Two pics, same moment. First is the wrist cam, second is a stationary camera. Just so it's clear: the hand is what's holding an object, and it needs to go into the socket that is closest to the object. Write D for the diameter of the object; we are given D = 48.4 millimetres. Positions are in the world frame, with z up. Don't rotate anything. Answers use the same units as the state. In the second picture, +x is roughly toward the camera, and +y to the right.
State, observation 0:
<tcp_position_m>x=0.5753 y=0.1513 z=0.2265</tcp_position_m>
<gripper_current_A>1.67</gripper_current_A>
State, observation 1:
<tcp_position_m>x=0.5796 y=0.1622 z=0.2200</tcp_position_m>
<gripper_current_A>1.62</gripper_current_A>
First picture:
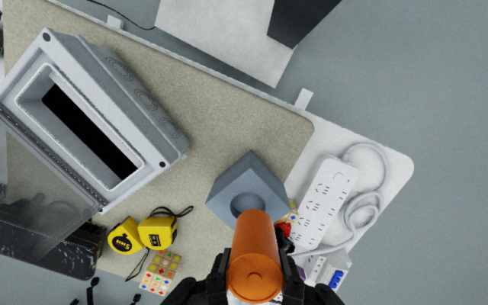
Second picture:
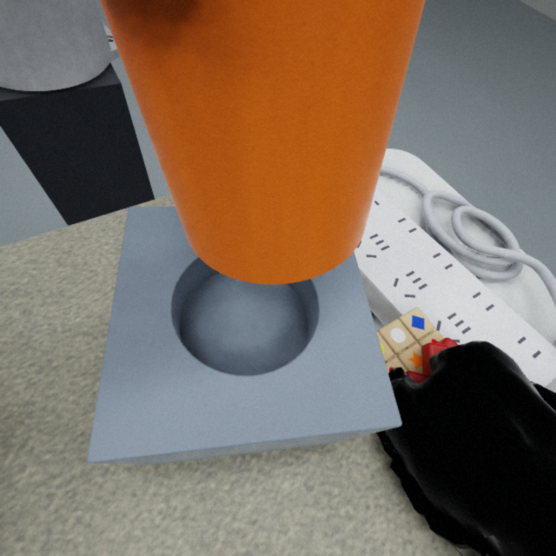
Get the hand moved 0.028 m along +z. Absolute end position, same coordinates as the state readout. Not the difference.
x=0.5796 y=0.1622 z=0.2480
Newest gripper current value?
1.62 A
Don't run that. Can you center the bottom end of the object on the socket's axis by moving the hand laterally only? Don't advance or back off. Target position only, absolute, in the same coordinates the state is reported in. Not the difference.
x=0.5883 y=0.1577 z=0.2200
